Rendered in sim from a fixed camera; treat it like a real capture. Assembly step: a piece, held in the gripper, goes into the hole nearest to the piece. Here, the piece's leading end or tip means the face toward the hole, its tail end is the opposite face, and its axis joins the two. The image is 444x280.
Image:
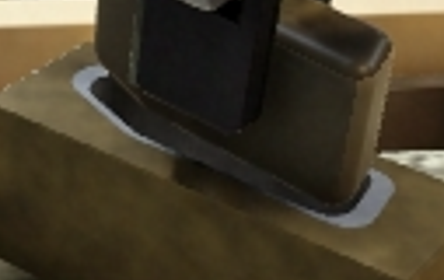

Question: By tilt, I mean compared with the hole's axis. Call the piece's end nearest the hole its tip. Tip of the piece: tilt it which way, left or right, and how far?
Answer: 3° to the right
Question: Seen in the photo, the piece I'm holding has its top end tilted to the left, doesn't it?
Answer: No
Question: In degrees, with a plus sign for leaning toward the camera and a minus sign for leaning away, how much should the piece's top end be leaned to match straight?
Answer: -7°
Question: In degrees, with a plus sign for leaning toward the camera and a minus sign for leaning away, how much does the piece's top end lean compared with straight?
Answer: +7°
